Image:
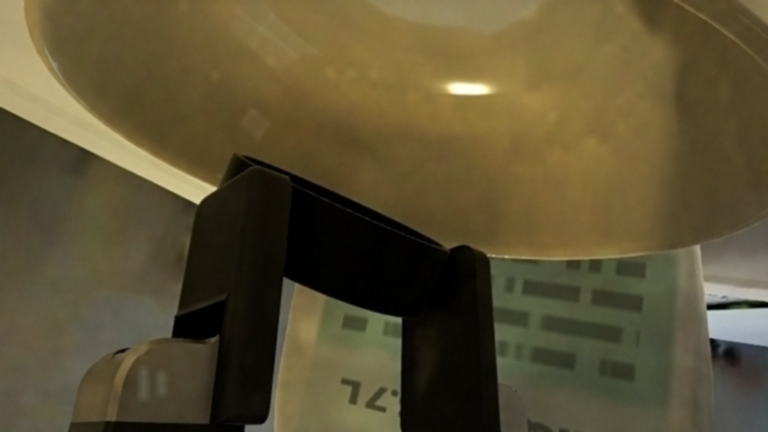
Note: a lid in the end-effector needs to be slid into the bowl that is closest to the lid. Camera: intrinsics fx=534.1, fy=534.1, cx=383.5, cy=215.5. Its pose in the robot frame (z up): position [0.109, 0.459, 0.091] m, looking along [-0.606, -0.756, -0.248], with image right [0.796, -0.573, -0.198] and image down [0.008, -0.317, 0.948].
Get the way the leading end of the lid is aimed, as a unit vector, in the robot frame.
[0.35, 0.08, -0.93]
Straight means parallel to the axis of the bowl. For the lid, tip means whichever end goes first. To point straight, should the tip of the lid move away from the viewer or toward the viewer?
away
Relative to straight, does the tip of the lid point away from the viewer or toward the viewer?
toward
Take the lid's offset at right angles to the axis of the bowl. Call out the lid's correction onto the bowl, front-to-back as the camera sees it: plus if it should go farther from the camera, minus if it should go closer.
-1.3 mm
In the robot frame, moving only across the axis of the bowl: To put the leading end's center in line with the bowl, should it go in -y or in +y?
-y
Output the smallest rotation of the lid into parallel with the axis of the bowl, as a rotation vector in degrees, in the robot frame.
[-5, 21, 0]
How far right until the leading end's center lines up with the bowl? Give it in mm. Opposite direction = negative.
8.9
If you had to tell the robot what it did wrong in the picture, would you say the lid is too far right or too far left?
I'd say it's too far left.
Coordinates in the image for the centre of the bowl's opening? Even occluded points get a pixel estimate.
[394, 169]
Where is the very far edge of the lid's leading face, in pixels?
[354, 200]
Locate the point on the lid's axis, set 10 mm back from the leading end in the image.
[325, 244]
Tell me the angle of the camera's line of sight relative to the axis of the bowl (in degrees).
70.6°
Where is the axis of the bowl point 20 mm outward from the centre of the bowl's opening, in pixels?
[375, 260]
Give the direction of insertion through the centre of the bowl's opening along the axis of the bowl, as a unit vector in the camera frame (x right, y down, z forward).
[0.20, -0.95, 0.25]
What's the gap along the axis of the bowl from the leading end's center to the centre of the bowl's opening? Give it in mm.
8.8 mm
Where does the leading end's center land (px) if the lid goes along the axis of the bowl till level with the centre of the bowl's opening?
[353, 162]
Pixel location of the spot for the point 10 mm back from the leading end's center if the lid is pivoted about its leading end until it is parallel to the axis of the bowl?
[334, 246]
